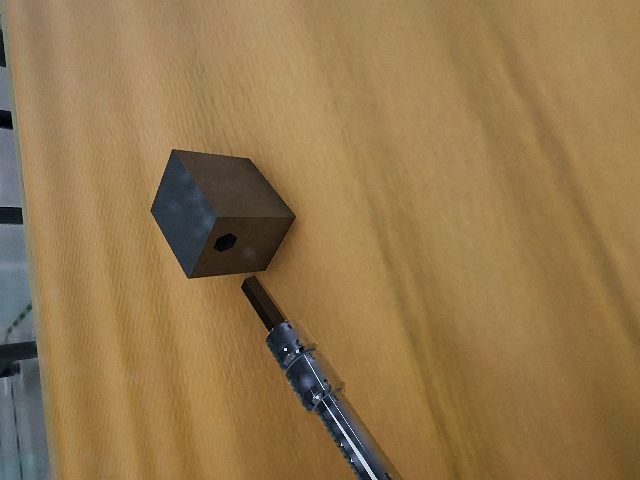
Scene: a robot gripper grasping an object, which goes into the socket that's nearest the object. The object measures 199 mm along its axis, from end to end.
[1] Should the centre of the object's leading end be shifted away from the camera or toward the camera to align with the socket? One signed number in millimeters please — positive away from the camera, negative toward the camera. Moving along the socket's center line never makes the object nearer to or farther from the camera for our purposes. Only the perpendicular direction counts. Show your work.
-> Leading end at (249, 281), socket at (225, 242)
Gap along the axis ≈ 20.0 mm
Pushed straight in, it lands at (222, 240)
Its miss has a component of 3.7 px toward the camera
Scale that way ≈ 1.73 px/mm
Offset = 3.7 / 1.73 = 2.1 mm
Answer: 2.1
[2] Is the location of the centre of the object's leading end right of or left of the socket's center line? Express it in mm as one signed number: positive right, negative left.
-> -0.3
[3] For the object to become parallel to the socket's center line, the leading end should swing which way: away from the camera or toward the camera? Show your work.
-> If it were straight, the object would be seen about 59° from end-on
It's seen about 54° from end-on
Its tail end leans 59 - 54 = 5° toward the camera, so its leading end points away from the camera
Answer: Toward
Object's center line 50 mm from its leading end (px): (335, 411)
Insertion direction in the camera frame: [-0.55, -0.67, 0.50]
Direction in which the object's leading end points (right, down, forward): [-0.54, -0.63, 0.56]
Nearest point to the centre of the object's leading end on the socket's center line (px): (251, 283)
